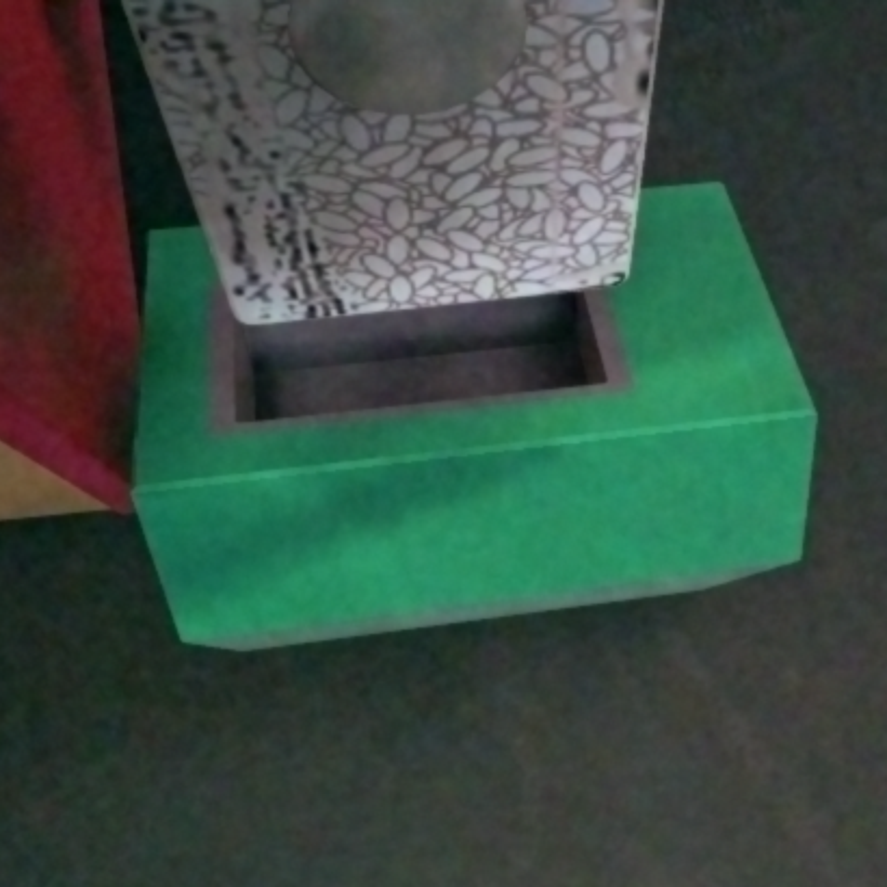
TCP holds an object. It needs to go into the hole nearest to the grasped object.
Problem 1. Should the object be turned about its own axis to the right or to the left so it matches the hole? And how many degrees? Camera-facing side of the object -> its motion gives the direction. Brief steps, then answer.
Across its leading end, its midline runs from x=227, y=229 to x=608, y=192
Matched to the hole, that would run from x=226, y=227 to x=608, y=194
So it's rolled about 1° to the right
So: left, 1°

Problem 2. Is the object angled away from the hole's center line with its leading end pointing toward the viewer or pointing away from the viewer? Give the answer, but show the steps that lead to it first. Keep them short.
If it were straight, the object would be seen about 58° from end-on
It's seen about 37° from end-on
Its tail end leans 58 - 37 = 21° toward the viewer, so its leading end points away from the viewer
So: away

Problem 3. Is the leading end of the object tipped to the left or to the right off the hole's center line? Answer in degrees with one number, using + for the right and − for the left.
0

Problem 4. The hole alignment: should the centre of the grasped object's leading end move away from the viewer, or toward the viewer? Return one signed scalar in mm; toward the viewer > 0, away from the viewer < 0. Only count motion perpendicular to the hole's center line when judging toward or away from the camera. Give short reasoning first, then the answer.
Leading end at x=422, y=210, hole at x=416, y=334
Gap along the axis ≈ 16.5 mm
Pushed straight in, it lands at x=439, y=354
Its miss has a component of 22.2 px toward the viewer
Scale that way ≈ 6.09 px/mm
Offset = 22.2 / 6.09 = 3.6 mm
So: -3.6

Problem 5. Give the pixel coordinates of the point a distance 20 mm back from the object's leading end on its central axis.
x=404, y=55

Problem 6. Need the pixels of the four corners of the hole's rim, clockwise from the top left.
x=233, y=288, x=574, y=256, x=608, y=383, x=234, y=423

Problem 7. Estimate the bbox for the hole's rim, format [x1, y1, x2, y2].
[233, 256, 608, 423]

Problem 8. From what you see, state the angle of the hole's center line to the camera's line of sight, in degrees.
53°
